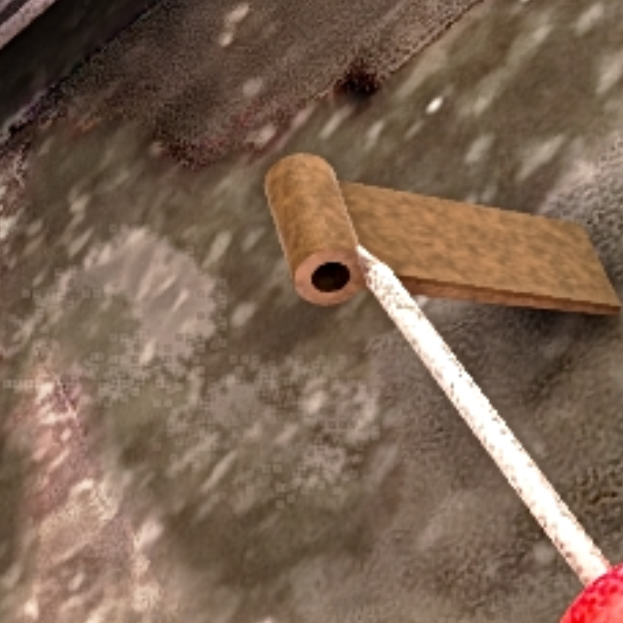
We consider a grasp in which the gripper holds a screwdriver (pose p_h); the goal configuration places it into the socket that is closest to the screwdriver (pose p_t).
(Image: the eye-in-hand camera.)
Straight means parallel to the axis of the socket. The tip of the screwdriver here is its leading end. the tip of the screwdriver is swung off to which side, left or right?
left
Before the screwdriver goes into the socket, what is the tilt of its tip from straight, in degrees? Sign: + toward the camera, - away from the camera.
-3°
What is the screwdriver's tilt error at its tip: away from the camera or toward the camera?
The tip is off by 3° away from the camera.
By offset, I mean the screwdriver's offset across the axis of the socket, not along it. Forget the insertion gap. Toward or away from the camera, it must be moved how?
Away from the camera
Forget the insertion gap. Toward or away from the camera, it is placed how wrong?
Too much toward the camera
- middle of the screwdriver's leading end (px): [358, 249]
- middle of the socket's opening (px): [330, 277]
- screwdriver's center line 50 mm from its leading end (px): [486, 426]
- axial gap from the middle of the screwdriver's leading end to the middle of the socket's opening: 1.4 mm
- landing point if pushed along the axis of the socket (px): [356, 244]
